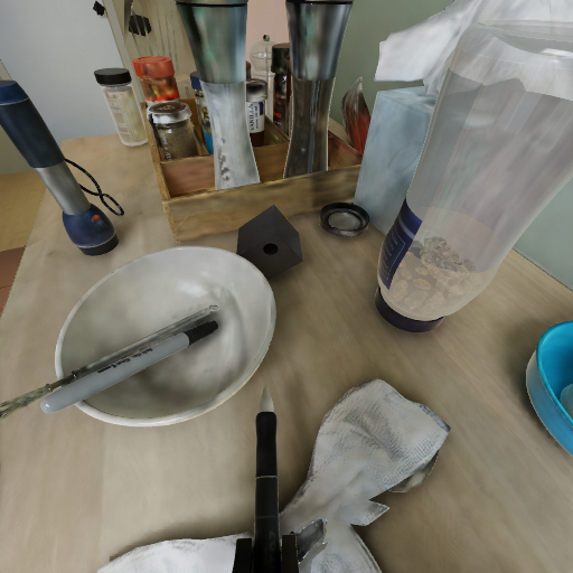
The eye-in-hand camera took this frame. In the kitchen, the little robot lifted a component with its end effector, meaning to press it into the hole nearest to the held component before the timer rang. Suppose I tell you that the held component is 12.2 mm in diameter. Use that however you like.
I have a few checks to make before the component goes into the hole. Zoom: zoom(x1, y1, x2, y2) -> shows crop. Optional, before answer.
zoom(70, 180, 360, 470)
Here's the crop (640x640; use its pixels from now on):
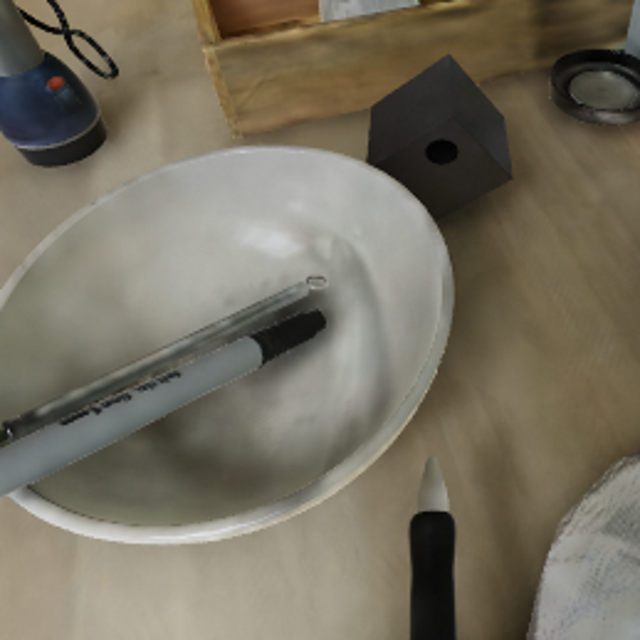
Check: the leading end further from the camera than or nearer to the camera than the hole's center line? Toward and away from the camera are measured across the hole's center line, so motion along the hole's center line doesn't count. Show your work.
Leading end at [432, 458], hole at [442, 152]
Gap along the axis ≈ 125.4 mm
Pushed straight in, it lands at [428, 157]
Its miss has a component of 4.7 px further from the camera
Scale that way ≈ 1.84 px/mm
Offset = 4.7 / 1.84 = 2.6 mm
=> further
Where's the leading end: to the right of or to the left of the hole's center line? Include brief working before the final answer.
Leading end at [432, 458], hole at [442, 152]
Gap along the axis ≈ 125.4 mm
Pushed straight in, it lands at [428, 157]
Its miss has a component of 13.9 px to the left
Scale that way ≈ 2.43 px/mm
Offset = 13.9 / 2.43 = 5.7 mm
=> left
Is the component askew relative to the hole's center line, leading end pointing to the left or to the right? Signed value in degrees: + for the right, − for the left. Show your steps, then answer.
Leading end at [432, 458]
30 mm back along its center line: [432, 581]
If it were straight, that would be at [433, 581]
The difference has a component of 0.9 px to the left
At about 4.12 px/mm, that's 0.9 / 4.12 = 0.2 mm
Its tail end leans asin(0.2 / 30) = 0° that way
=> 0
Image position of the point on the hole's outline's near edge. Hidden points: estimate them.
[441, 139]
